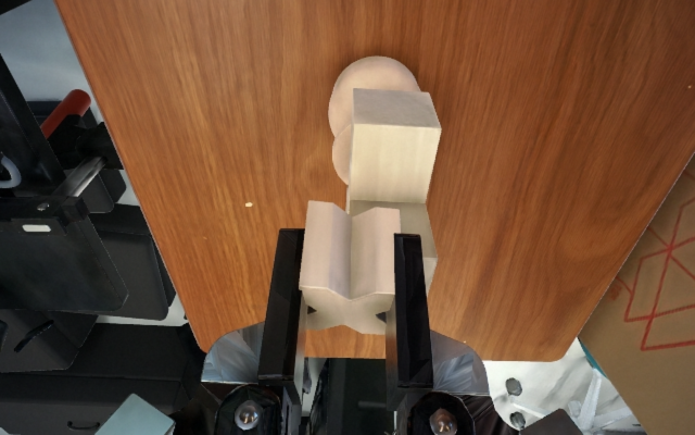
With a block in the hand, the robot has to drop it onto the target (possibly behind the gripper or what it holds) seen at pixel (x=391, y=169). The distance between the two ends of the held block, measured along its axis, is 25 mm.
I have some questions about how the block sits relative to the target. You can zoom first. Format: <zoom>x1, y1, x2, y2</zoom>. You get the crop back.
<zoom>200, 20, 560, 380</zoom>
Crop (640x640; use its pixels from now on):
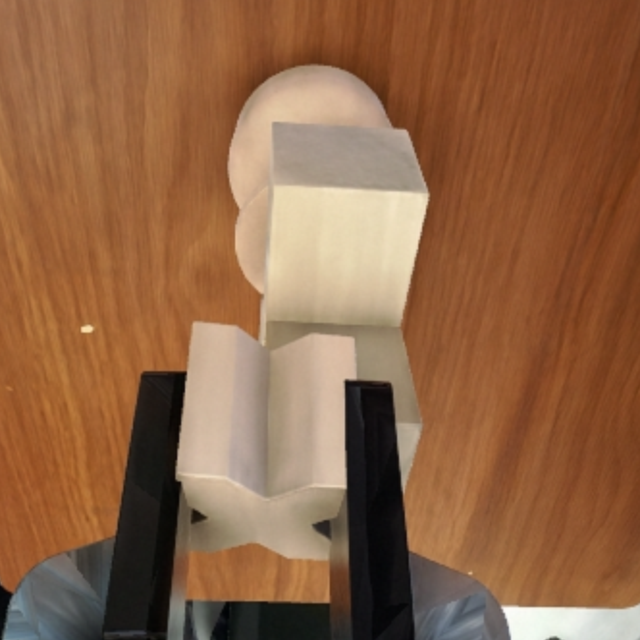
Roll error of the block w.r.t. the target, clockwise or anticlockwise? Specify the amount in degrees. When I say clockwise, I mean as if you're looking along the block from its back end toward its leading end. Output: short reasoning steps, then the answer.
Across its leading end, its midline runs from [187, 368] to [338, 382]
Matched to the target, that would run from [187, 371] to [339, 379]
So it's rolled about 5° clockwise
Answer: Clockwise, 5°
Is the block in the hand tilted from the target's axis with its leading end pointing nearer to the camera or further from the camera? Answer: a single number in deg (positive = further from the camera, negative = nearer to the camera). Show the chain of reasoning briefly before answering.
Leading end at [264, 375]
20 mm back along its center line: [260, 490]
If it were straight, that would be at [260, 474]
The difference has a component of 18.3 px further from the camera
At about 4.63 px/mm, that's 18.3 / 4.63 = 4.0 mm
Its back end leans asin(4.0 / 20) = 12° that way, so its leading end points nearer to the camera
Answer: -12
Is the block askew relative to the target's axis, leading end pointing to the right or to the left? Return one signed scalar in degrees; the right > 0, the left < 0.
1
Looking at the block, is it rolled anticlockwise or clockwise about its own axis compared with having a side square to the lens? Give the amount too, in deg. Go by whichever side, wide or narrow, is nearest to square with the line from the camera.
Clockwise, 6°
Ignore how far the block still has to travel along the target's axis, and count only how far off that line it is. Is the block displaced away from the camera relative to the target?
No
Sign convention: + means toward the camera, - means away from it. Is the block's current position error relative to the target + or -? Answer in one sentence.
The error is +.
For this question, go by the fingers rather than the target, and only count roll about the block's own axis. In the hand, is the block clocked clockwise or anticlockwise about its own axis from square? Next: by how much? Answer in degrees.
Clockwise, 5°
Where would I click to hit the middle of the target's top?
[340, 266]
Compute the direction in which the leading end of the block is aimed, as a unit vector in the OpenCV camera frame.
[0.03, -0.79, 0.61]
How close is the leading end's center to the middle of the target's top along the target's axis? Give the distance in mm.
37.4 mm
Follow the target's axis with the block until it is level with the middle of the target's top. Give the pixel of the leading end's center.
[268, 245]
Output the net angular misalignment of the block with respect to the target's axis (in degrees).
11°
